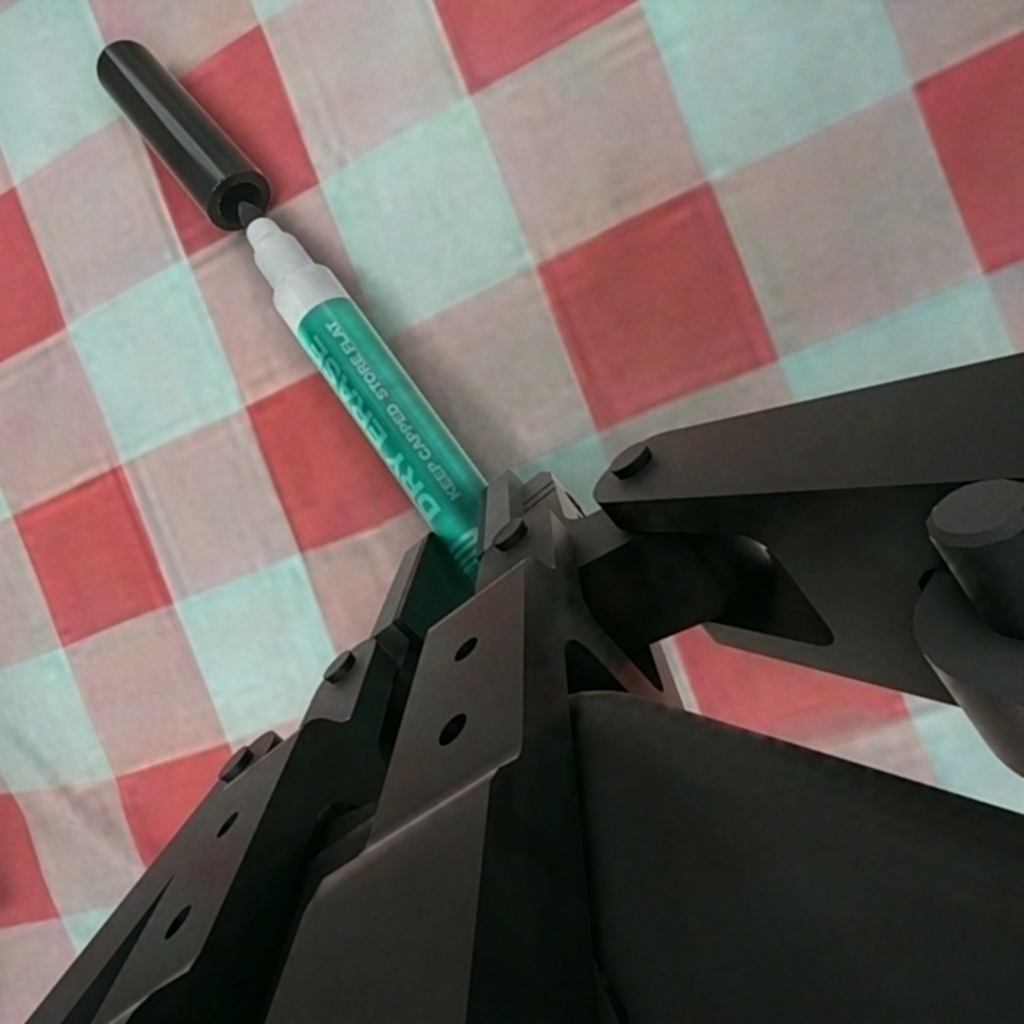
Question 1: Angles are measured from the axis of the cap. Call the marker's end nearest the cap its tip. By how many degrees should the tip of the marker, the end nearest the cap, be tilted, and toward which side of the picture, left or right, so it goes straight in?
4° to the left
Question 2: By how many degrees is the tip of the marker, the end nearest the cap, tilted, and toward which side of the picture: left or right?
4° to the right
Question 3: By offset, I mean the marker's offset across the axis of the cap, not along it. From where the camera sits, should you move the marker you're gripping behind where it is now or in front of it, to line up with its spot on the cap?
Behind
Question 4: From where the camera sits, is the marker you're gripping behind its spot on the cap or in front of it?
In front
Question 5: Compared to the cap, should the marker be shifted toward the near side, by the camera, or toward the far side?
Toward the far side, 1.8 mm.
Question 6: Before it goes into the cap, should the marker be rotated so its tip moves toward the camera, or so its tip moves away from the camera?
It should be rotated so its tip moves toward the camera.
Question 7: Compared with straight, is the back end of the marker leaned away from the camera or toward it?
Toward the camera
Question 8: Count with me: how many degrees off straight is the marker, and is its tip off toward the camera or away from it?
4 degrees, away from the camera.
